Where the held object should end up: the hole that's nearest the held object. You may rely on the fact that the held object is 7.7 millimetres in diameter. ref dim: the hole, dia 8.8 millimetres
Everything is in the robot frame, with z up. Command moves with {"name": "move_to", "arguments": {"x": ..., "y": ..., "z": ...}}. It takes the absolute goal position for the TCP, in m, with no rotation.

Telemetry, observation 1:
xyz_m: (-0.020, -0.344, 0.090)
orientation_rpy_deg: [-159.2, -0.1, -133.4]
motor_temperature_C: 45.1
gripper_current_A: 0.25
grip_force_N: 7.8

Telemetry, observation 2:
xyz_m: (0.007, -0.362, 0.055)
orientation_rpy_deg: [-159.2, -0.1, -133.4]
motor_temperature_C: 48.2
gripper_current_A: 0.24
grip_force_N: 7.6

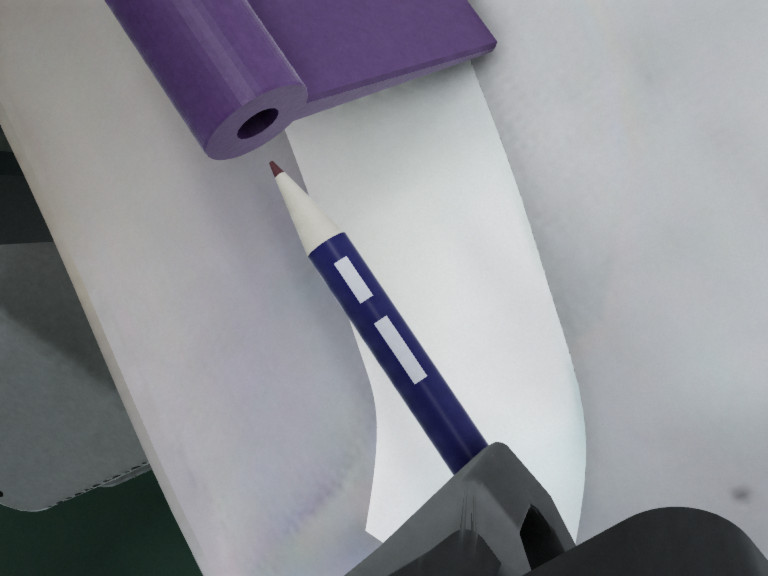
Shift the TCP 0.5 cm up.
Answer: {"name": "move_to", "arguments": {"x": 0.007, "y": -0.362, "z": 0.060}}
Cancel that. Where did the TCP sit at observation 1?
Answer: (-0.020, -0.344, 0.090)
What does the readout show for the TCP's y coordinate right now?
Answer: -0.362
